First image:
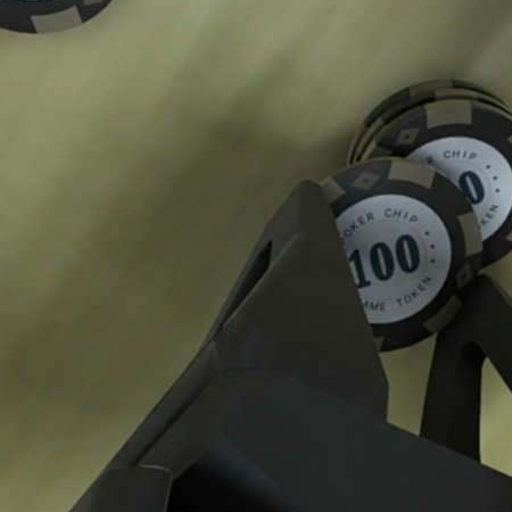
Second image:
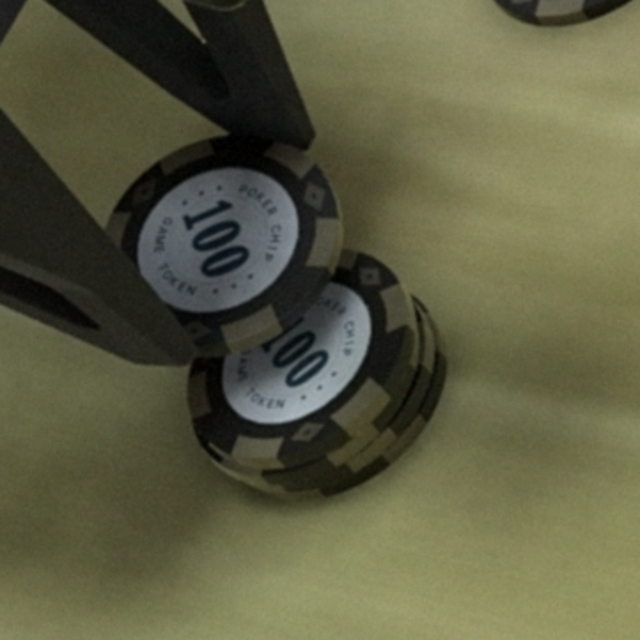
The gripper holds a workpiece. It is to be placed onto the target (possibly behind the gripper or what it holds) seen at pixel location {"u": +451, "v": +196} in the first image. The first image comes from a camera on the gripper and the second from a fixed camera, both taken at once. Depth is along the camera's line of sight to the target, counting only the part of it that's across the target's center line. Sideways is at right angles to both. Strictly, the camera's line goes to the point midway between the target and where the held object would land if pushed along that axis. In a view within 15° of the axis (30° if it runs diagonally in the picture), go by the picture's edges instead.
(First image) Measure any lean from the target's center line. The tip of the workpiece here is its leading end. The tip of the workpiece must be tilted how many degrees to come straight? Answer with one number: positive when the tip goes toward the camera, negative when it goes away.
+9°
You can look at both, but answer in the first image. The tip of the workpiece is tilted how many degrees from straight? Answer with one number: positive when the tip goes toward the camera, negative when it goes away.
-9°
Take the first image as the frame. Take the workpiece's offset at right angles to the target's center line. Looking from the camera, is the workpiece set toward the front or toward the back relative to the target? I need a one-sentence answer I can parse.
It is set toward the back.
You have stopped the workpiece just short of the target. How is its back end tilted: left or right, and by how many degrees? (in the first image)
Right, 10°
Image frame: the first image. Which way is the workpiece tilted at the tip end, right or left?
Left
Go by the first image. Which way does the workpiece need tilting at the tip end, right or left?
Right
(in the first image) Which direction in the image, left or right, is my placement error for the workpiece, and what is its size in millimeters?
Left, 16.8 mm
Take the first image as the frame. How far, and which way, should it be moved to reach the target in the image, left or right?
16.8 mm right
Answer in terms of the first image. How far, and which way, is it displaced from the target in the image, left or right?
16.8 mm left
